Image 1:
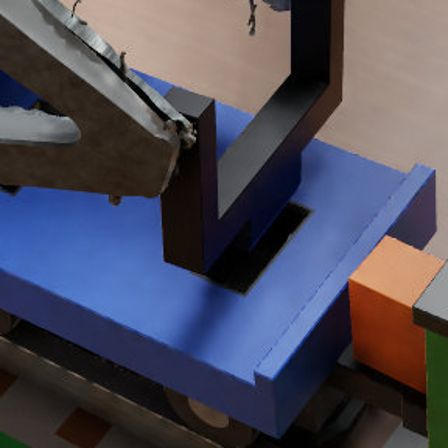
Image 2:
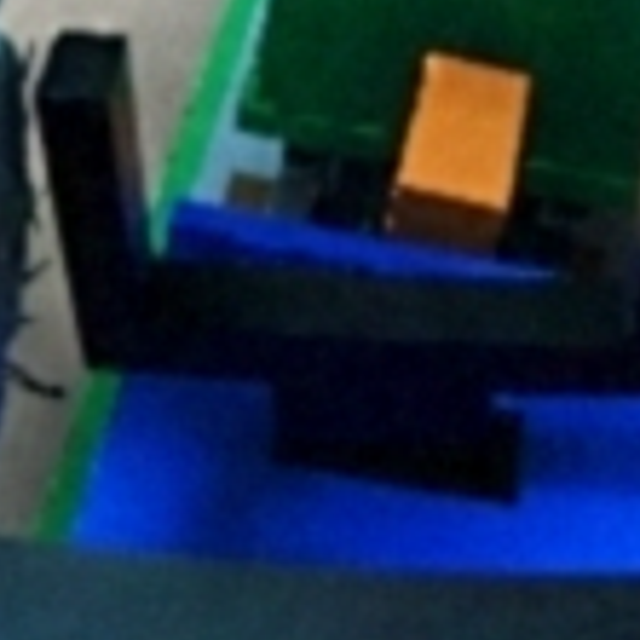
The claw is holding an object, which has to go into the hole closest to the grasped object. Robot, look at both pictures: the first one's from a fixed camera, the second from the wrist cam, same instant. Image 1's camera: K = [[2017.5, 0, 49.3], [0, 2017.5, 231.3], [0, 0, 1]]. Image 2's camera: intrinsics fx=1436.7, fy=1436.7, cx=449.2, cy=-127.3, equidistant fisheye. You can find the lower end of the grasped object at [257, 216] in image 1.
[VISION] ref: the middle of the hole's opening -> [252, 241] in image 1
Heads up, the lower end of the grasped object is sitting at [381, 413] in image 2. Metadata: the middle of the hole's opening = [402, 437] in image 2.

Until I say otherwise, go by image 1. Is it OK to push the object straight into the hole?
No. Tilt the object's top 4 deg left and 6 deg towards the camera, pivoting on its leading end. Turn it 5 deg clockwise, as seen from its top. Shift the object 1.2 mm left and 2.3 mm towards the camera. Then slide it straight in.
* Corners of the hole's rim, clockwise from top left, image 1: [262, 193], [307, 212], [243, 291], [197, 271]
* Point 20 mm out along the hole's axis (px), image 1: [244, 164]
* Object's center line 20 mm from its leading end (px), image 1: [255, 130]
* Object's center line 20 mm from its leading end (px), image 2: [386, 280]
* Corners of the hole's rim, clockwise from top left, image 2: [301, 376], [514, 417], [507, 497], [283, 455]
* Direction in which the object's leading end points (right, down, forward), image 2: [-0.06, 0.84, 0.55]
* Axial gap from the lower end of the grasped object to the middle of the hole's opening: 3.9 mm
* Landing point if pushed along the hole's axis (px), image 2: [375, 435]
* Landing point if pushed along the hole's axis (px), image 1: [258, 231]
